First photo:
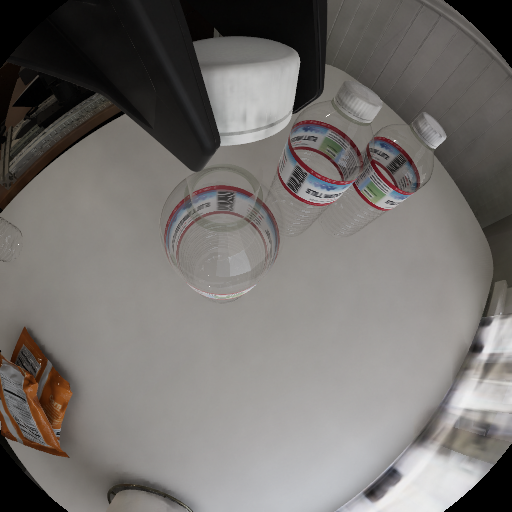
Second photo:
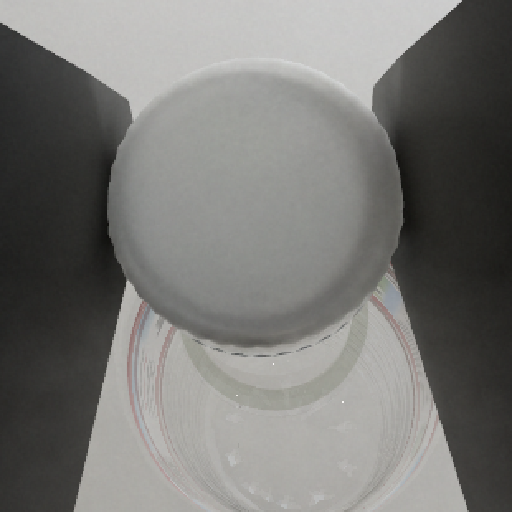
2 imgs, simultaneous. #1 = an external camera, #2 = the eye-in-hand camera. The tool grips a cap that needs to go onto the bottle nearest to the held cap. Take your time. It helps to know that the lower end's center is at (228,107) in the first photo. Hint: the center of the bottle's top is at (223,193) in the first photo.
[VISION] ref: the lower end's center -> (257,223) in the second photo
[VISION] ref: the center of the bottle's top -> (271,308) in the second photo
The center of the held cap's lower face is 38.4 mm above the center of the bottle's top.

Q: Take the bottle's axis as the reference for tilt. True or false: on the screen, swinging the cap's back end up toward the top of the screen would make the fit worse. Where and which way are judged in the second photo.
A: False
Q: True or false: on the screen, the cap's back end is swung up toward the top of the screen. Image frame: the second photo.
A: False
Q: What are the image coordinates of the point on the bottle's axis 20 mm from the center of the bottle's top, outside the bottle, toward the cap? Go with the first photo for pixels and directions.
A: (224,158)
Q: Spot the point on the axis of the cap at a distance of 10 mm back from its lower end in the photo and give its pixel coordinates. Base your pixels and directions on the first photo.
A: (226,68)
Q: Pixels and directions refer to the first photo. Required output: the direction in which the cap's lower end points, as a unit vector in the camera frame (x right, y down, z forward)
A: [-0.03, 0.36, 0.93]
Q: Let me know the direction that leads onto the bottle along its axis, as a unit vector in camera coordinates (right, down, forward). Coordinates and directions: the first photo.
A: [-0.14, 0.27, 0.95]
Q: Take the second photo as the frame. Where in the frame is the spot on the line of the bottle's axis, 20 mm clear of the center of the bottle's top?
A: (266,272)
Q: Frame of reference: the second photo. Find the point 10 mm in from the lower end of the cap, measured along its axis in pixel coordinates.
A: (253,202)
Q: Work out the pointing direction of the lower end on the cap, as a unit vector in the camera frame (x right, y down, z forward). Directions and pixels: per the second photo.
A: [0.13, 0.31, 0.94]
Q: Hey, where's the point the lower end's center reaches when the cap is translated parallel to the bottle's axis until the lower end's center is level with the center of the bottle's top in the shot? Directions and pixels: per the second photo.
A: (269,308)
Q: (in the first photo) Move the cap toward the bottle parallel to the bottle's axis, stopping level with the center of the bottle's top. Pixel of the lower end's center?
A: (224,193)
